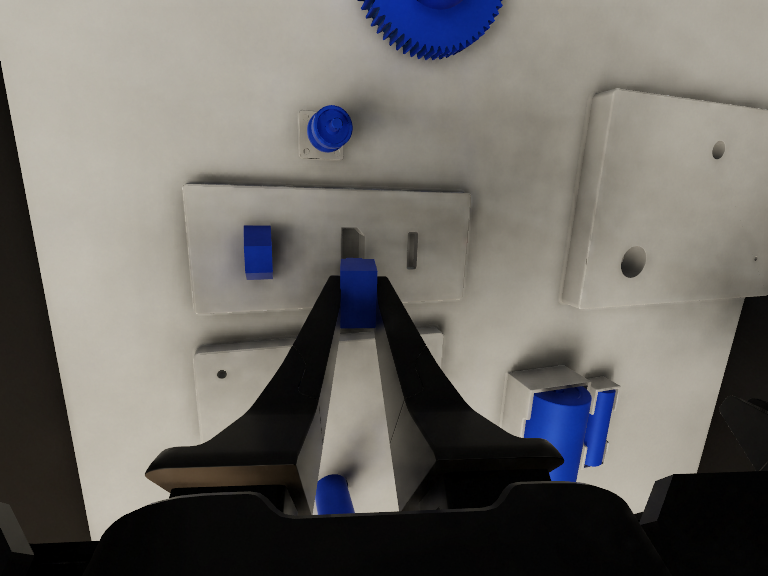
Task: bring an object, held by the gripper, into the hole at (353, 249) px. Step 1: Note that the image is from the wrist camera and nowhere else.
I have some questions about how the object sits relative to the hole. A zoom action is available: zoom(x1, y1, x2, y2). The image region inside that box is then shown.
zoom(290, 210, 430, 350)
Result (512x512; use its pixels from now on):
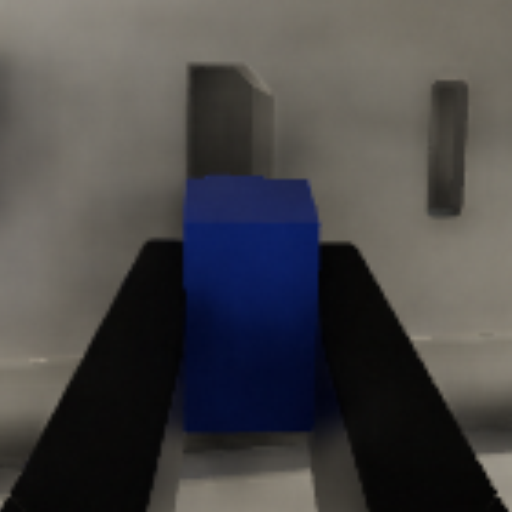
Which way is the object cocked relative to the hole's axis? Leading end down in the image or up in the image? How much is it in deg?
Up, 4°
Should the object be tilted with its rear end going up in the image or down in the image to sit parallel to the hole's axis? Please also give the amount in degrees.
Up, 4°
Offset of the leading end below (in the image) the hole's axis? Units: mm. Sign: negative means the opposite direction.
9.8
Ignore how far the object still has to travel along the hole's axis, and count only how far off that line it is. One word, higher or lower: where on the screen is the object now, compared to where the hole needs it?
lower
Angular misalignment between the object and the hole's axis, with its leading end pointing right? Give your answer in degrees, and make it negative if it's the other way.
12
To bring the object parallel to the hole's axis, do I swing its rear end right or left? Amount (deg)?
Right, 12°
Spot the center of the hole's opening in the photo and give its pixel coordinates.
(230, 146)
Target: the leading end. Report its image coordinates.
(243, 248)
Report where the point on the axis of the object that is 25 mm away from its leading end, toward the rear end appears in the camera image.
(250, 329)
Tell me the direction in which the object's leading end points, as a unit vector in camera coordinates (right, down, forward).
[-0.09, -0.33, 0.94]
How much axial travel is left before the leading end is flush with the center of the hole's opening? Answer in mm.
9.6 mm
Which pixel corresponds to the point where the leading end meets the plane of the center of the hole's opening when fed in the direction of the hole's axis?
(224, 229)
